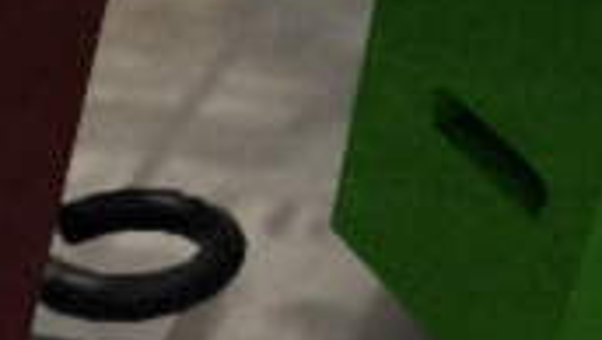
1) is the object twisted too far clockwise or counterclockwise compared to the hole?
counterclockwise

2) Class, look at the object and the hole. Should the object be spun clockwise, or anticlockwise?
clockwise

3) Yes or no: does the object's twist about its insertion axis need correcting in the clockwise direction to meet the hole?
Yes

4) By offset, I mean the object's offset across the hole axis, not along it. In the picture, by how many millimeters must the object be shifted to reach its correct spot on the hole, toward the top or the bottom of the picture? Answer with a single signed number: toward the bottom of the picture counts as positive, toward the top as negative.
+1.7 mm

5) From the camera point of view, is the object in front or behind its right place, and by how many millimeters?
Behind, 2.7 mm

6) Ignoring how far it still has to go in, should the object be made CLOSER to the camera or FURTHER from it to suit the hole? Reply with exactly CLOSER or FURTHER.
CLOSER

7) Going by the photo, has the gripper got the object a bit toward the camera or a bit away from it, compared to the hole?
A bit away from the camera, 2.7 mm.

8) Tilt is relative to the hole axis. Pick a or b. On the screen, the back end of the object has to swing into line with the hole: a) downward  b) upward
a
